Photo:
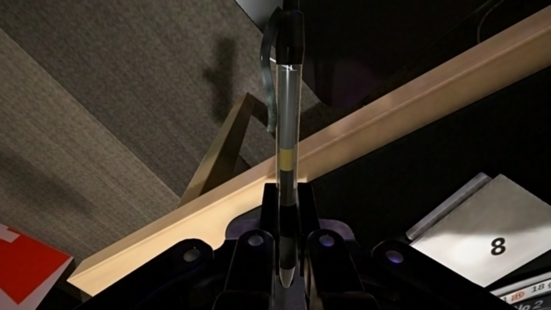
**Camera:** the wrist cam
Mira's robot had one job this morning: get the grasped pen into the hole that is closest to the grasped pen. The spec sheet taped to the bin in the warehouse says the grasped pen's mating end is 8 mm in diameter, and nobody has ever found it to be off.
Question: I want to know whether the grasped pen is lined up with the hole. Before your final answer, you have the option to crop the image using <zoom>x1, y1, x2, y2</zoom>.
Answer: <zoom>250, 210, 350, 310</zoom>
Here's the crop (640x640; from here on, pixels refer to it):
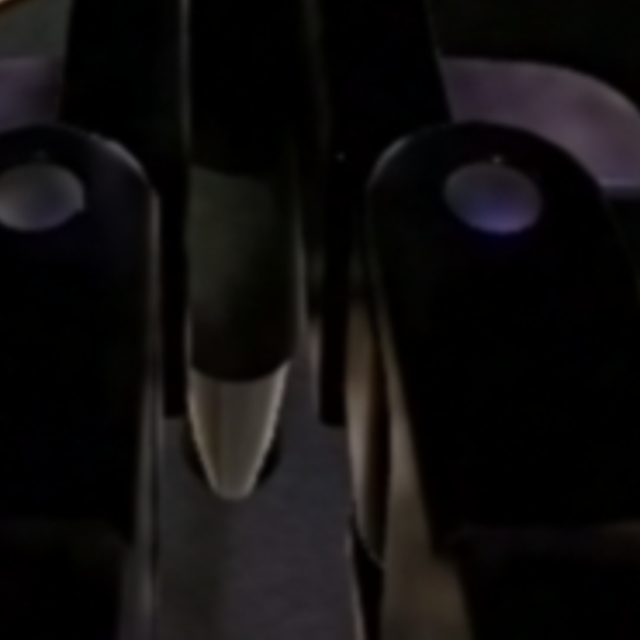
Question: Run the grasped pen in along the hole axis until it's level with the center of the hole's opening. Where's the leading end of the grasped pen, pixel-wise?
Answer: [231, 528]
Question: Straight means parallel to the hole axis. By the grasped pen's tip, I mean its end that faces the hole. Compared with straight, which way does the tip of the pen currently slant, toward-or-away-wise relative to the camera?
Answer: Toward the camera
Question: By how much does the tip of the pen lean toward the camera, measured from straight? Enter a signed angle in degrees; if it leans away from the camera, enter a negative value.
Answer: 8°
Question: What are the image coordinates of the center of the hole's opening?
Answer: [231, 441]
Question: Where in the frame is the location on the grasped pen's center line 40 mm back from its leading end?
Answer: [237, 108]
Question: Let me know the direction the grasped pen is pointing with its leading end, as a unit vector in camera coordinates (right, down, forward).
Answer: [0.01, 0.93, 0.37]
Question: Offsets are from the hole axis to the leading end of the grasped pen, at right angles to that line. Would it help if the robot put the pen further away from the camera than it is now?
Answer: Yes
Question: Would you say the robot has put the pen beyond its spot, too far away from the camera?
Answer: No
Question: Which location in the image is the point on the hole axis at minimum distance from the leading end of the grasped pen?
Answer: [232, 394]
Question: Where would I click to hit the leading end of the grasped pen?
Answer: [232, 481]
